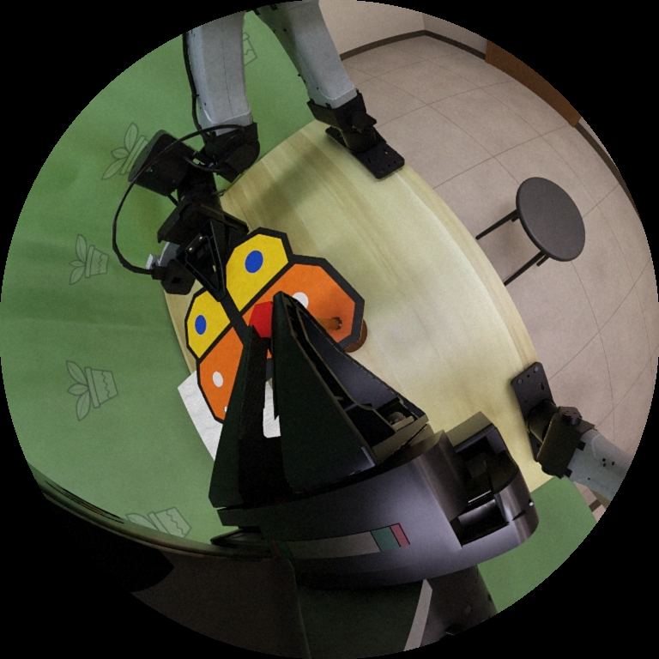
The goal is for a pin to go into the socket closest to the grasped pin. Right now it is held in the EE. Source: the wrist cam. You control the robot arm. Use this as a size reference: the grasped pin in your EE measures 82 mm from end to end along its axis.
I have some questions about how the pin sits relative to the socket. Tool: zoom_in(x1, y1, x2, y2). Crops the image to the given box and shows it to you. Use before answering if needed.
zoom_in(280, 270, 380, 370)
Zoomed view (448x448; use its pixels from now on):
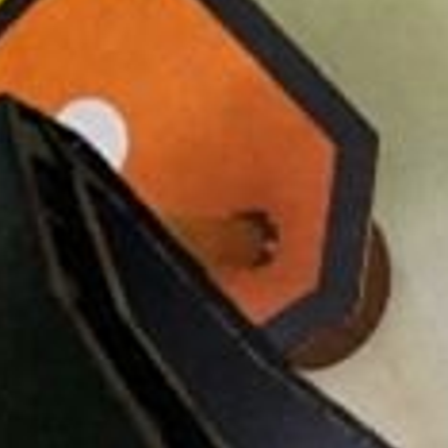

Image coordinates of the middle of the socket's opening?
(248, 240)

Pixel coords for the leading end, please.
(243, 243)

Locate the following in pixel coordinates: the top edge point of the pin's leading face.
(243, 219)

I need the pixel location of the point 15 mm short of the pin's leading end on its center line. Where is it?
(207, 241)

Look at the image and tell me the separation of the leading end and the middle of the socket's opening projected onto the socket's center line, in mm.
0.7

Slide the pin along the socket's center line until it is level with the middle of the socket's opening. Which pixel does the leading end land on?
(245, 243)

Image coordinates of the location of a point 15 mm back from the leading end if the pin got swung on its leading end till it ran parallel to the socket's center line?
(212, 244)

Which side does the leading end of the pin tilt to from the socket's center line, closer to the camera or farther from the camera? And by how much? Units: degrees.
3.4 degrees closer

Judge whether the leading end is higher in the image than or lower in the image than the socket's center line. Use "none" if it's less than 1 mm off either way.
none

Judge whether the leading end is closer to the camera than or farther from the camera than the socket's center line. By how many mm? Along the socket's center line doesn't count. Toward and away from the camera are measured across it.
0.7 mm farther
